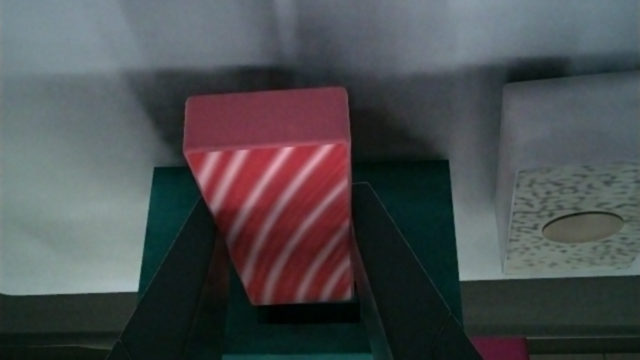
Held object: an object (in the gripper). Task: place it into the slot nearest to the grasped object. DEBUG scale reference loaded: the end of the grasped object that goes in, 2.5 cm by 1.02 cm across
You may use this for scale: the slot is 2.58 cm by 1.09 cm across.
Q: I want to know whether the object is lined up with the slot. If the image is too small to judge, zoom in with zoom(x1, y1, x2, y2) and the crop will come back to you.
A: zoom(140, 30, 470, 360)
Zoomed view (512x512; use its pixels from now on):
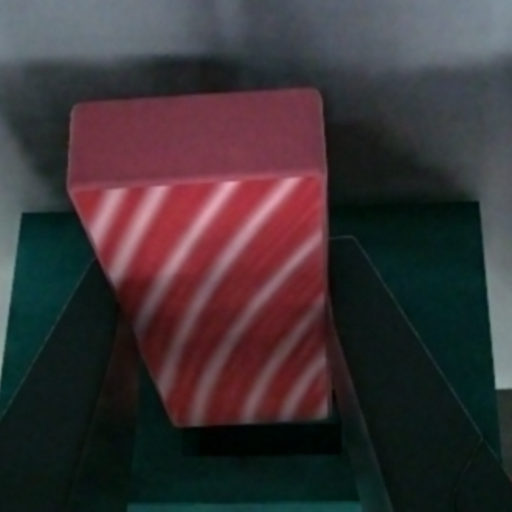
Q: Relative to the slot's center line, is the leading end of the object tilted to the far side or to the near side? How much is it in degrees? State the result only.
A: near side, 0.9 degrees
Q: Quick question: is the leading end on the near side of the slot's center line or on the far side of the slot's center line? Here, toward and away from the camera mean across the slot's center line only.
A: far side
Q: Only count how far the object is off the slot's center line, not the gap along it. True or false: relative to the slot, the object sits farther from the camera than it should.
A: True
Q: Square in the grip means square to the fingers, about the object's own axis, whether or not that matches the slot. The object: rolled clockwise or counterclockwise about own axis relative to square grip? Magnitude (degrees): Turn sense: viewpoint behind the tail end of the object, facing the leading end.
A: clockwise, 1.3 degrees
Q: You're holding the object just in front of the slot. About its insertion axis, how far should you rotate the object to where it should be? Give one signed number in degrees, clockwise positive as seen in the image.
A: +2.9°
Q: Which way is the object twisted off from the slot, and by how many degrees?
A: Counterclockwise, 2.9°
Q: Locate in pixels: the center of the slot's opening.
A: (261, 422)
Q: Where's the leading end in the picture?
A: (251, 393)
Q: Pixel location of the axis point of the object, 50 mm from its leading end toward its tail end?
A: (220, 252)
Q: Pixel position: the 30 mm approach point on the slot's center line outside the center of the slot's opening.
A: (244, 359)
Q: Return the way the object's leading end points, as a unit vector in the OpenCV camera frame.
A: [0.05, 0.47, 0.88]
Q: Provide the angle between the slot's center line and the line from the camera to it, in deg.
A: 17.2 degrees
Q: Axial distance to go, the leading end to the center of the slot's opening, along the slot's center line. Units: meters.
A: 0.006 m
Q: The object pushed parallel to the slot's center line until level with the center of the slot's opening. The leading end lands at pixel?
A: (254, 404)
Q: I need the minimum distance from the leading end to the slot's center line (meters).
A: 0.003 m
